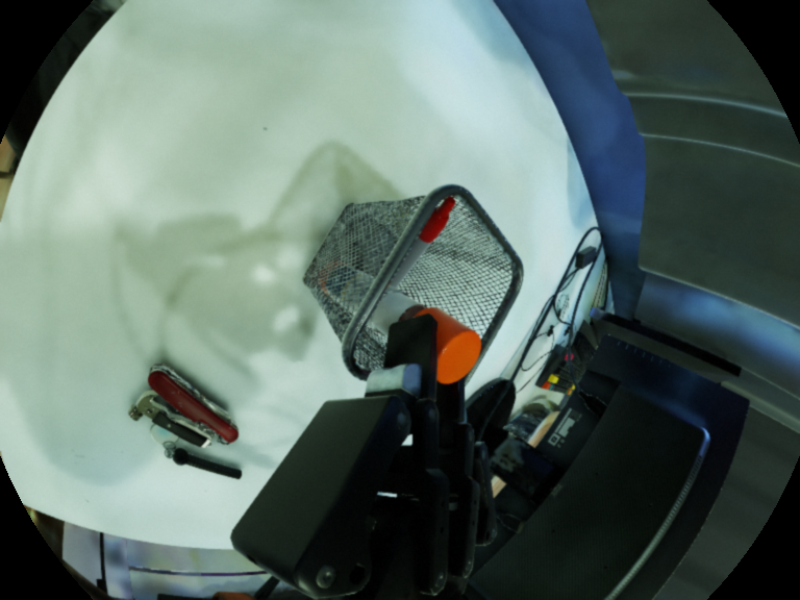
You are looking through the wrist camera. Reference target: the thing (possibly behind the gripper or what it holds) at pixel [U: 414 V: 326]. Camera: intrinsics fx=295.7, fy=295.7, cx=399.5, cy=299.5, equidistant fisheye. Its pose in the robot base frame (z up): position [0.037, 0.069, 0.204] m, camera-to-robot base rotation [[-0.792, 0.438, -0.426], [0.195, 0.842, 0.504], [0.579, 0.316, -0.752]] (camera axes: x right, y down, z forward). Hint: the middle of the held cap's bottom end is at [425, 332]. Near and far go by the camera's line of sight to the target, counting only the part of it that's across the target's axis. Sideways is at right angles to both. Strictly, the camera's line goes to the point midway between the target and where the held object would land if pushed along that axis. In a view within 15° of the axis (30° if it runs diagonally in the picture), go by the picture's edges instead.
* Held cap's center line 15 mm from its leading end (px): [445, 347]
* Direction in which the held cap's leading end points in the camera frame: [-0.53, -0.37, 0.77]
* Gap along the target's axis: 7.0 mm
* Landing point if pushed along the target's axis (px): [416, 327]
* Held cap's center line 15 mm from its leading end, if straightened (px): [446, 345]
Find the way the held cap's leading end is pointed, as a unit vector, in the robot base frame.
[-0.07, -0.03, -1.00]
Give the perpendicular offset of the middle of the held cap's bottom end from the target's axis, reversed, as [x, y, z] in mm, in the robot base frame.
[1.2, -1.0, 0.0]
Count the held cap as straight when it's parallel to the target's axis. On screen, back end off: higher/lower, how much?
Lower, 4°
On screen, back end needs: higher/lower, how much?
Higher, 4°
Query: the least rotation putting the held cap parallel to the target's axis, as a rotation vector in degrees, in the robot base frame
[2, -4, 0]
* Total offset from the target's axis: 1.6 mm
